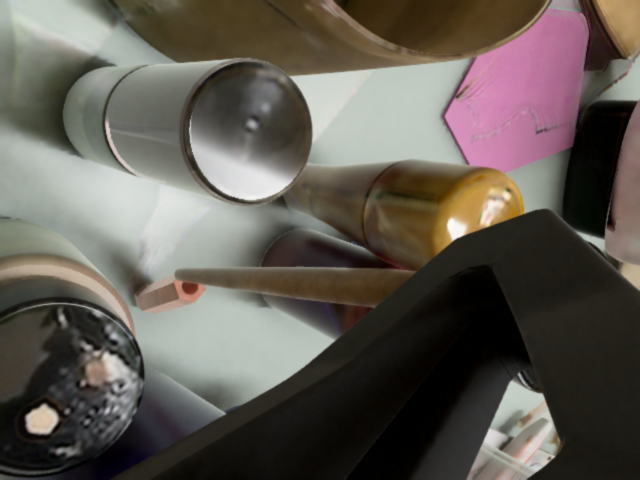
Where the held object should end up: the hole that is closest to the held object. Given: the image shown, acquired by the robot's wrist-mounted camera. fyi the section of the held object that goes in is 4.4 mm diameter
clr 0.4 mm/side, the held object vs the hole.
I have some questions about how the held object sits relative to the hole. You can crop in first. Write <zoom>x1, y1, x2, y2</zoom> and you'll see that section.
<zoom>120, 230, 220, 330</zoom>
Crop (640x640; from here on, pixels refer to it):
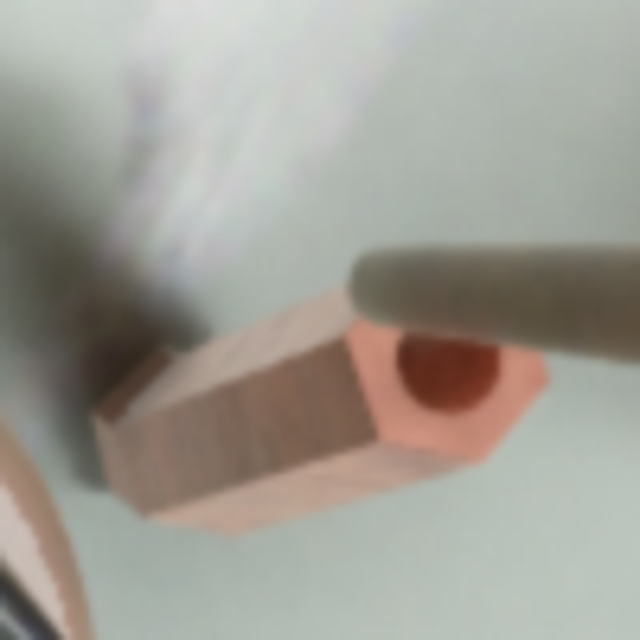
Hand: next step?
Tilt the held object's tail end 8° up in the image and 4° away from the camera, pivoting on its leading end. Move the held object 4.5 mm down in the image and 2.6 mm away from the camera. Then slide it straight in.
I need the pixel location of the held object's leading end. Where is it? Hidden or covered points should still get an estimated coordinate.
(376, 285)
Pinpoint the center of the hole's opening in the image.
(448, 358)
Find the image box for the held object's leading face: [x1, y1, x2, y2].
[339, 247, 413, 323]
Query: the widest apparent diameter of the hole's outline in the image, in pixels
111
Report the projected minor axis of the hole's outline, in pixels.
104
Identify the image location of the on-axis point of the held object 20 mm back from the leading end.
(518, 294)
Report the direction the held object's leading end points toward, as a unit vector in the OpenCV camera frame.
[-0.49, 0.02, 0.87]
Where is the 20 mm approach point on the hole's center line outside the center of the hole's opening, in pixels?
(601, 304)
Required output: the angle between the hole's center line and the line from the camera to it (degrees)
20
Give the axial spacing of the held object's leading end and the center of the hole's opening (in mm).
1.6
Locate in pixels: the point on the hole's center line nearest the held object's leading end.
(460, 354)
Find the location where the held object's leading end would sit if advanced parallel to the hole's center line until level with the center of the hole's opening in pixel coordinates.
(365, 289)
